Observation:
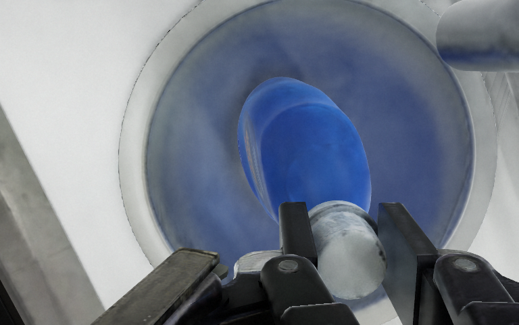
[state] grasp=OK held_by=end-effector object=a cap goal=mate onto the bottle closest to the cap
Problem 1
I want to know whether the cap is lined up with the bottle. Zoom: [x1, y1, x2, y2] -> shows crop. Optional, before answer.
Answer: [270, 140, 440, 310]
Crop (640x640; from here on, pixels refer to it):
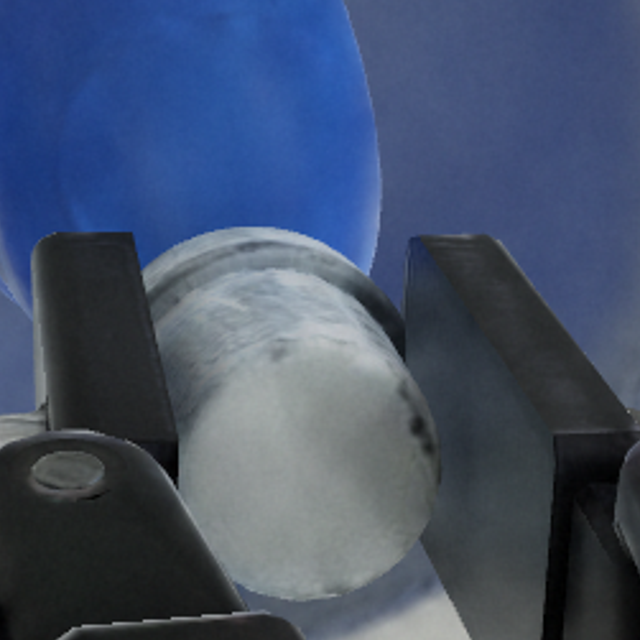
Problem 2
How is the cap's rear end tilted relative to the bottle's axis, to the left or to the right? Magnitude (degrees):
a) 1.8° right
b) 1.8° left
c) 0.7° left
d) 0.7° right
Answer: b
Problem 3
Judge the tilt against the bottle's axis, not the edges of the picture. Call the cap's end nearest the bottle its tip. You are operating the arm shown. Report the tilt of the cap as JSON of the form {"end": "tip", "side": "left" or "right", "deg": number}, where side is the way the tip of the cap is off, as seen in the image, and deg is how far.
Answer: {"end": "tip", "side": "right", "deg": 1.8}
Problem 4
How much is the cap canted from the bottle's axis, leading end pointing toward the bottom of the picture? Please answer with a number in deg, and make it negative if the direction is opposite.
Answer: 2.8
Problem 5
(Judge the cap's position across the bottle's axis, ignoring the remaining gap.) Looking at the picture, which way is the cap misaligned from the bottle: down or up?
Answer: Down
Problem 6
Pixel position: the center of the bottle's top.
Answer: (218, 218)
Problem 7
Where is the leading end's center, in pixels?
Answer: (246, 380)
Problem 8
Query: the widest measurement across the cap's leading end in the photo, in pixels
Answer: 316 px
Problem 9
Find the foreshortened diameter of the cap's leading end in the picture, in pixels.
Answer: 303 px
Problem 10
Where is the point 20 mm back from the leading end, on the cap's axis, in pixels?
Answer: (296, 453)
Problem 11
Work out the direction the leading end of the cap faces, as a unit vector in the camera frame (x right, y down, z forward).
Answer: [-0.05, -0.13, 0.99]
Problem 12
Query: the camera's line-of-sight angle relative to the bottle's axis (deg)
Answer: 17.8°
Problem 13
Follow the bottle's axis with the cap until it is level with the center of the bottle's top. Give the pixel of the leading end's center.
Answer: (183, 286)
